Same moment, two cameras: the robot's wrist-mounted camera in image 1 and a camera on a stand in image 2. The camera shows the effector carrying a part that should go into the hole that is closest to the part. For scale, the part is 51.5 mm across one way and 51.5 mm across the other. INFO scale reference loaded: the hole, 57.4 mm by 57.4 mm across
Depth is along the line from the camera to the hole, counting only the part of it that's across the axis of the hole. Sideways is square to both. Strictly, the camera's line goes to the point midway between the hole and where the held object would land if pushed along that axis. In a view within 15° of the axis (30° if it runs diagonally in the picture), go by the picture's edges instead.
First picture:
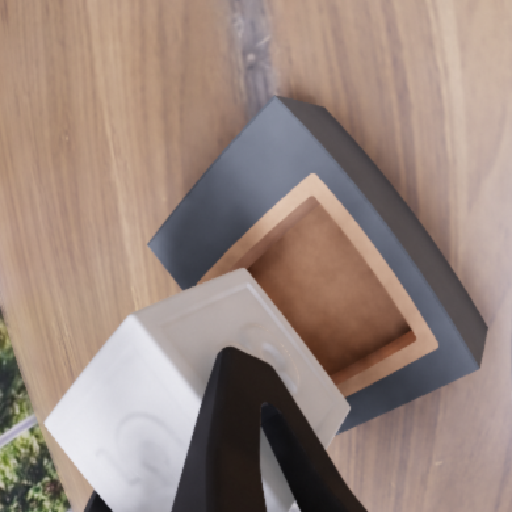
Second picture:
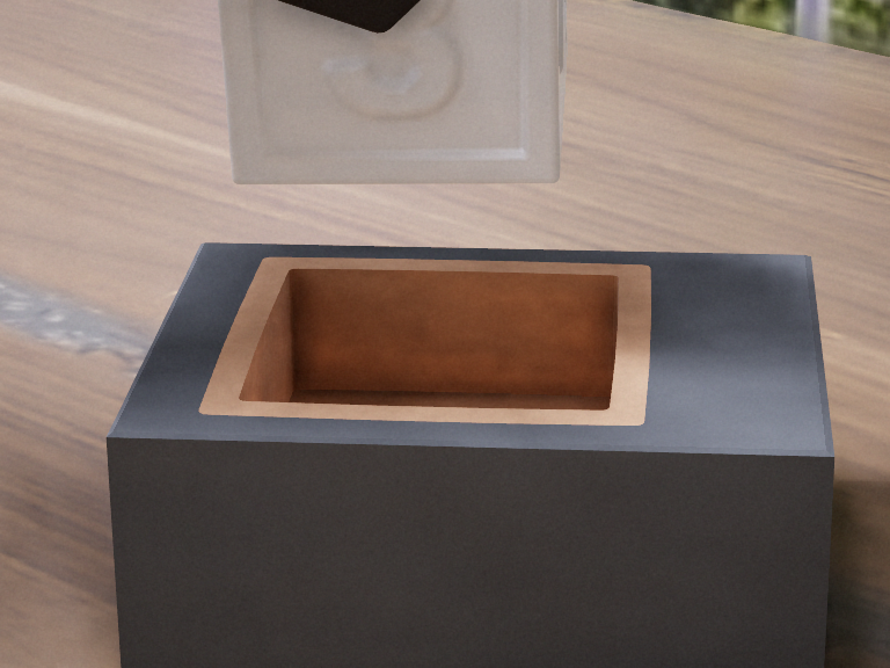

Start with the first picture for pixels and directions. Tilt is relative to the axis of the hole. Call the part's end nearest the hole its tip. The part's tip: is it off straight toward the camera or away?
Away, by 6°.

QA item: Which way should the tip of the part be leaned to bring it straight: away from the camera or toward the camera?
The tip should be leaned 6° toward the camera.
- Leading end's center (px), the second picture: (407, 120)
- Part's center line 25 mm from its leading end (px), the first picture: (201, 413)
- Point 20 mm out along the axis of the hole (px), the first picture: (279, 327)
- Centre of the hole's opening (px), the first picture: (305, 309)

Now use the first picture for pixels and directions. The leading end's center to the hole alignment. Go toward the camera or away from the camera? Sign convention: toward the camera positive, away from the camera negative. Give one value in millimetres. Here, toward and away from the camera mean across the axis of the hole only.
15.0

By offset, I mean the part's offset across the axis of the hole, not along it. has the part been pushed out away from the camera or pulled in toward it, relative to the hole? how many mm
pushed out away from the camera, 15.0 mm
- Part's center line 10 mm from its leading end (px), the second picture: (405, 63)
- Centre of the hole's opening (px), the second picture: (438, 334)
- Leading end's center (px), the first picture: (242, 378)

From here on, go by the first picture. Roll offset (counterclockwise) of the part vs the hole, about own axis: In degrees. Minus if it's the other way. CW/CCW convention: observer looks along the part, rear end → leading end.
1

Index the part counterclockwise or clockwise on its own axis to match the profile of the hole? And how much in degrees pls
Clockwise, 1°
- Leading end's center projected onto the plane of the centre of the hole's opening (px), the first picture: (287, 343)
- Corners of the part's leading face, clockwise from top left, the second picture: (271, 60), (567, 58), (559, 188), (231, 188)
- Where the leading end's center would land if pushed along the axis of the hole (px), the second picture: (410, 299)
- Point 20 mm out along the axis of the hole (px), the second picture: (437, 218)
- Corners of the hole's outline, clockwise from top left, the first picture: (209, 288), (312, 192), (419, 340), (297, 406)

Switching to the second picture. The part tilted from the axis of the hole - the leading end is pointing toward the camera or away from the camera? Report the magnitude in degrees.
Away, 6°

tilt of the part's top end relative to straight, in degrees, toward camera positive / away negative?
+6°

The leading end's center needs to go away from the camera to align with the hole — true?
No

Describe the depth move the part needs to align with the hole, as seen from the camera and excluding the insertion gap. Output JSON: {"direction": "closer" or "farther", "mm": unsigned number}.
{"direction": "closer", "mm": 15.5}
